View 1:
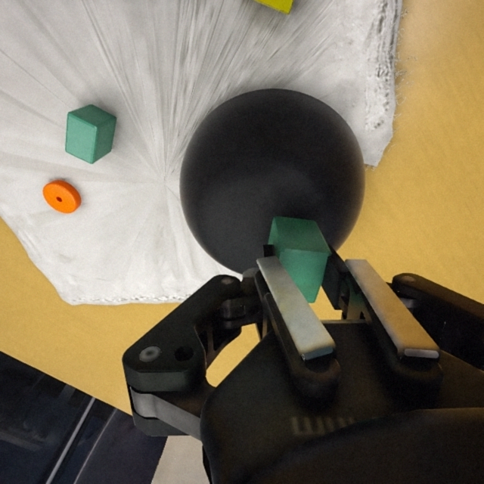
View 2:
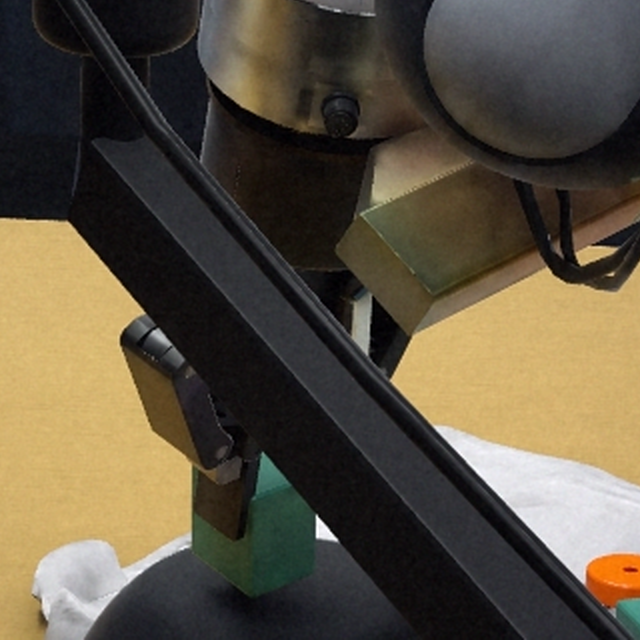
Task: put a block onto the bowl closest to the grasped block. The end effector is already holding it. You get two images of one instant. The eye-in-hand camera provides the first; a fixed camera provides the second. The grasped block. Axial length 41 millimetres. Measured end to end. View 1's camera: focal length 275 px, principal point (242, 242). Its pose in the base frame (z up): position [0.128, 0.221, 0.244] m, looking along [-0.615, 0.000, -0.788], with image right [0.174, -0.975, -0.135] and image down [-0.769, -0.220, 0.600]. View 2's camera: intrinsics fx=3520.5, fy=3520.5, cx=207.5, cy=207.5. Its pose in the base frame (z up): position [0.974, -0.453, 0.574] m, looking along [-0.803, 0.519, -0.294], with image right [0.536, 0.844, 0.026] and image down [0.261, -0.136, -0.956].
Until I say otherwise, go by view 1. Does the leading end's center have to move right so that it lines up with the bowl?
no
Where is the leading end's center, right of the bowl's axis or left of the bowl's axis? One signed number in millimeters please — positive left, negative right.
-18.4
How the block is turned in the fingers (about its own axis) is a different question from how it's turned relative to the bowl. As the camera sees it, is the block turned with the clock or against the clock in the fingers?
with
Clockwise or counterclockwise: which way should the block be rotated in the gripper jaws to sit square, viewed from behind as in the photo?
Counterclockwise
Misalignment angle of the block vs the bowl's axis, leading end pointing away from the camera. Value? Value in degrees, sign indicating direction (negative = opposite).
7
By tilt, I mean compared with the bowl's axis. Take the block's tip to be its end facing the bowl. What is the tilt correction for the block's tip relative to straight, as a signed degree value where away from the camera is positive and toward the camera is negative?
-7°
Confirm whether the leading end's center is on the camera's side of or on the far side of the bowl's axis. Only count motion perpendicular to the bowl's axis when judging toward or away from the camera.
camera's side
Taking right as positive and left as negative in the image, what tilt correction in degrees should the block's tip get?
8°
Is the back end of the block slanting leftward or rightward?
It slants rightward.
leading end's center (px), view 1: (288, 241)
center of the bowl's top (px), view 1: (263, 231)
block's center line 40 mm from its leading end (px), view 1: (298, 276)
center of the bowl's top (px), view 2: (285, 582)
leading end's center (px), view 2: (252, 564)
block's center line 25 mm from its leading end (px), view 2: (253, 504)
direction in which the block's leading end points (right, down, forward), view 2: [-0.01, 0.89, 0.46]
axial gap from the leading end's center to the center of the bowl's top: 12.7 mm
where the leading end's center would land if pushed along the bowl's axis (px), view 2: (251, 597)
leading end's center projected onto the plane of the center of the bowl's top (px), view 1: (288, 231)
